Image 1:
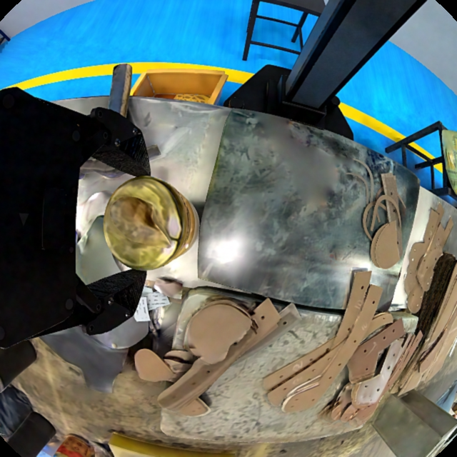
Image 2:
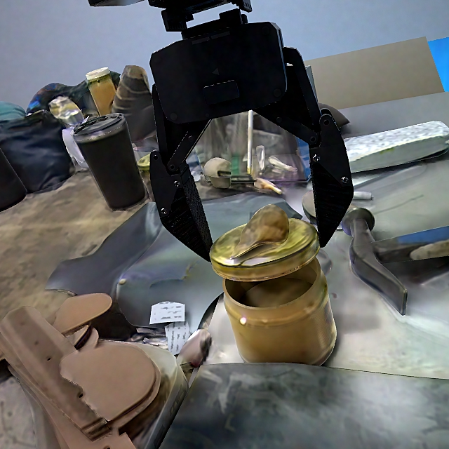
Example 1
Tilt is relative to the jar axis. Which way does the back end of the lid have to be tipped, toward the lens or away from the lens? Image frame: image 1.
Toward the lens

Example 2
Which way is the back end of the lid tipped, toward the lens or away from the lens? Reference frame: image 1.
Away from the lens
